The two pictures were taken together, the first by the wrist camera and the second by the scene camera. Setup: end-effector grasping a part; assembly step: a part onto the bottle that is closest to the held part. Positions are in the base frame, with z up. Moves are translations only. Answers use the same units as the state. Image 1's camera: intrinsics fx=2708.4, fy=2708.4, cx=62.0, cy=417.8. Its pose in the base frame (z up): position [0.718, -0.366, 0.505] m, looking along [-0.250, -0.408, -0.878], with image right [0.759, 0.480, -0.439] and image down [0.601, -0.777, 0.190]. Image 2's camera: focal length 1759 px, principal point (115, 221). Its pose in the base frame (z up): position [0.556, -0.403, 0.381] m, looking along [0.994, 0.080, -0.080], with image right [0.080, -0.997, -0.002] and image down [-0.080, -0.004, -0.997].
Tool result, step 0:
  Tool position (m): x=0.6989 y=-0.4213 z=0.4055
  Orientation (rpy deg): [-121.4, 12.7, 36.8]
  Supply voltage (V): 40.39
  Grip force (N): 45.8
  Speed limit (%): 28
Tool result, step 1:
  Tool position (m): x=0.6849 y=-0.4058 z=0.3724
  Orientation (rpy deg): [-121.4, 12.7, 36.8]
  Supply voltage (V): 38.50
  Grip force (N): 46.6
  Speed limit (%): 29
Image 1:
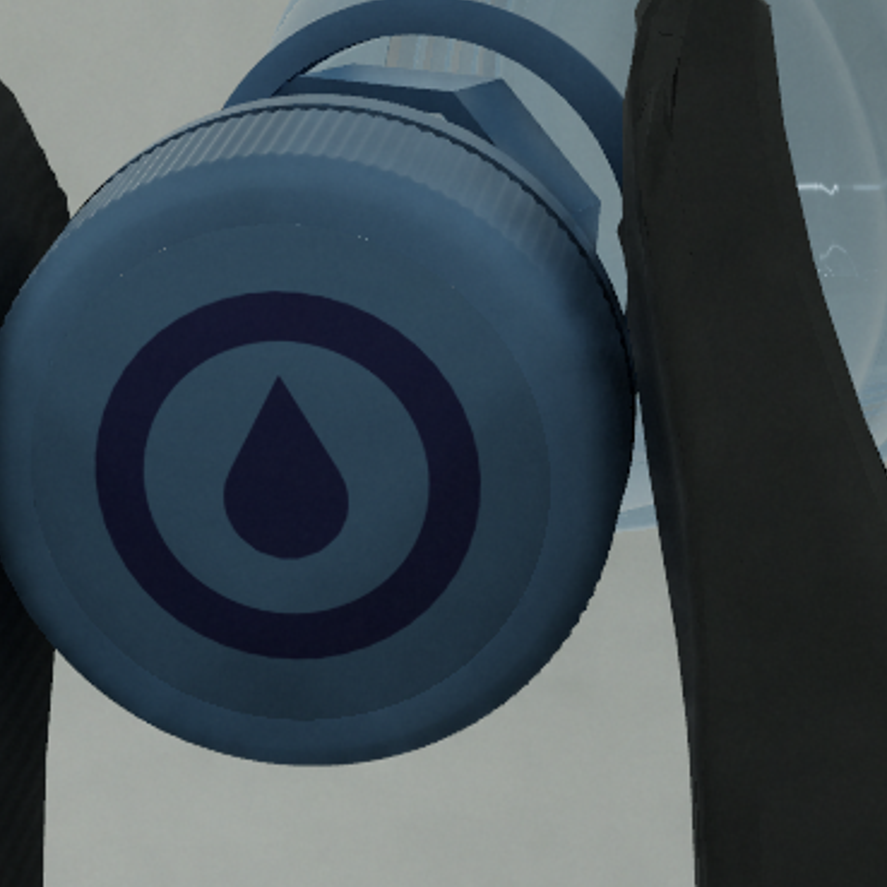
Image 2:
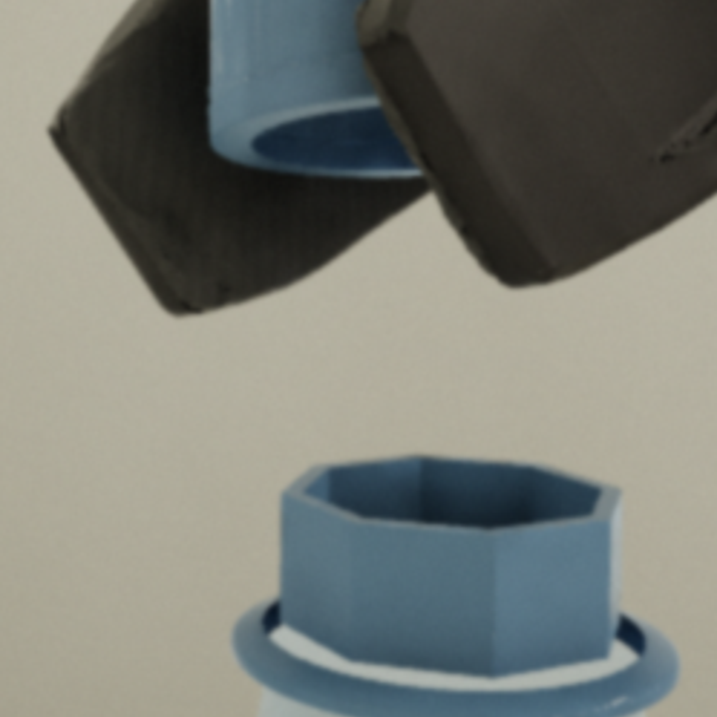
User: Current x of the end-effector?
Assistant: 0.6849 m
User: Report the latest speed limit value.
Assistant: 29%
